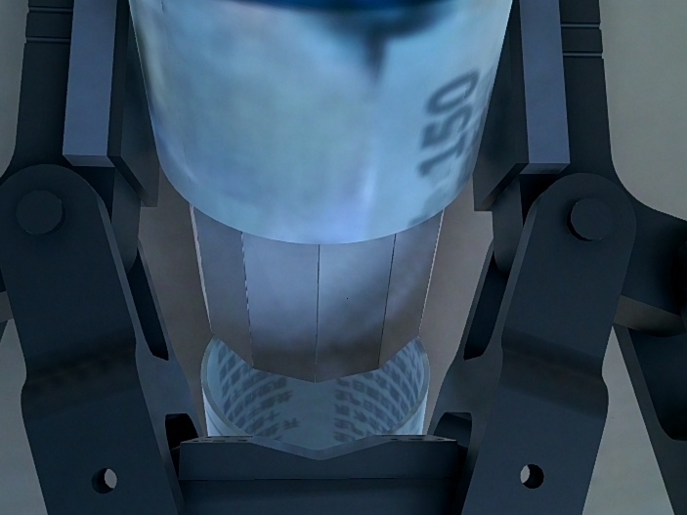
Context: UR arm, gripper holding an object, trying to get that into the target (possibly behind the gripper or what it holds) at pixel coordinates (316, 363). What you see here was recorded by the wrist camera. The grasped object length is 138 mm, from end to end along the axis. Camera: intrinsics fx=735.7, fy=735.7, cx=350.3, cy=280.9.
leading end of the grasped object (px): (316, 288)
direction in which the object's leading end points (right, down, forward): [-0.05, 0.66, 0.75]
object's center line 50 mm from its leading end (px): (321, 39)
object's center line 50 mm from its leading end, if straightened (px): (318, 12)
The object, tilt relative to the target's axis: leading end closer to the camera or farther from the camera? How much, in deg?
farther, 9 degrees
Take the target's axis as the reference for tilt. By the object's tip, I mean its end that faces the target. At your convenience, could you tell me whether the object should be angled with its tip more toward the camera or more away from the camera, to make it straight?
Toward
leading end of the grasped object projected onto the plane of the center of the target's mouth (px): (315, 374)
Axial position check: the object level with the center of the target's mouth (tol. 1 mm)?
no
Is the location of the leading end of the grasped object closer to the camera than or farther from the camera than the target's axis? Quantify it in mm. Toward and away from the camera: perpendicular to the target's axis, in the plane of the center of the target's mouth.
closer, 3.3 mm
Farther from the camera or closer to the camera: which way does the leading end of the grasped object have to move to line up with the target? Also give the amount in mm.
farther, 3.3 mm
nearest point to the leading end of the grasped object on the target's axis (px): (317, 277)
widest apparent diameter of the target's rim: 217 px
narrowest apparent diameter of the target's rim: 156 px
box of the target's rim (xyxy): [207, 293, 423, 450]
